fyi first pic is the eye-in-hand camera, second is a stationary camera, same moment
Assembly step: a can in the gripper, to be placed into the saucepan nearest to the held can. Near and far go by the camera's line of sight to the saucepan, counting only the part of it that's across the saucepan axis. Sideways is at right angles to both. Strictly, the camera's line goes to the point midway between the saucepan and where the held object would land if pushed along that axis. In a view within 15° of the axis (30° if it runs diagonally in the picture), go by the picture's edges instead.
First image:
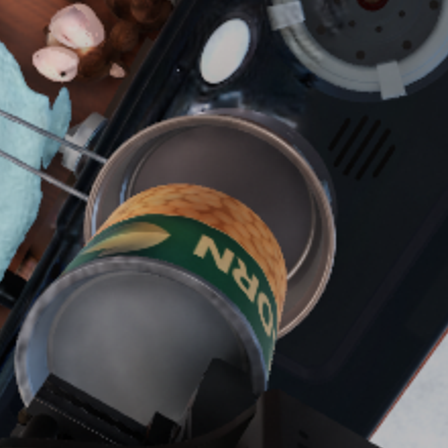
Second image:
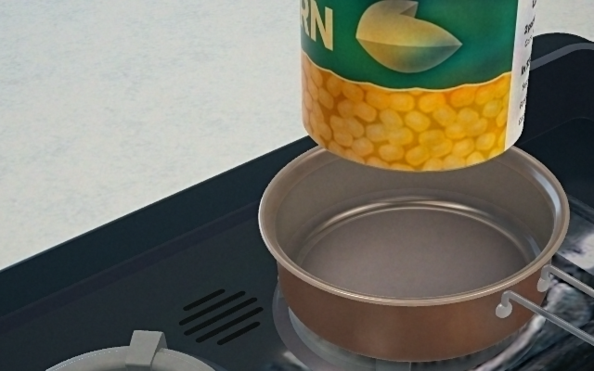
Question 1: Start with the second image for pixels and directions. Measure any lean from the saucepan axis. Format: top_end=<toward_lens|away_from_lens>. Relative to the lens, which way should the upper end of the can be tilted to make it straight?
top_end=toward_lens
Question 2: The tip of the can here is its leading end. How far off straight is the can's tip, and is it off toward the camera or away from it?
3°, toward the camera
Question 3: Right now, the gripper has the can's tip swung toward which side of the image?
Left
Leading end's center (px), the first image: (189, 274)
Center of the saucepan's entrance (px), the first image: (207, 239)
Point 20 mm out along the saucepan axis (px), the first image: (197, 260)
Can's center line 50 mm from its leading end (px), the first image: (144, 366)
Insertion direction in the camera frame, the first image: [0.07, -0.17, 0.98]
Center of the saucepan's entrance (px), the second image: (412, 204)
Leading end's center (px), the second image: (411, 117)
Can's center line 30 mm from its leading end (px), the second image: (415, 24)
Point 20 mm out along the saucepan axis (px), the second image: (411, 151)
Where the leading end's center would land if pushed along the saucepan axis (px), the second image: (413, 204)
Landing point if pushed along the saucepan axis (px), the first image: (206, 240)
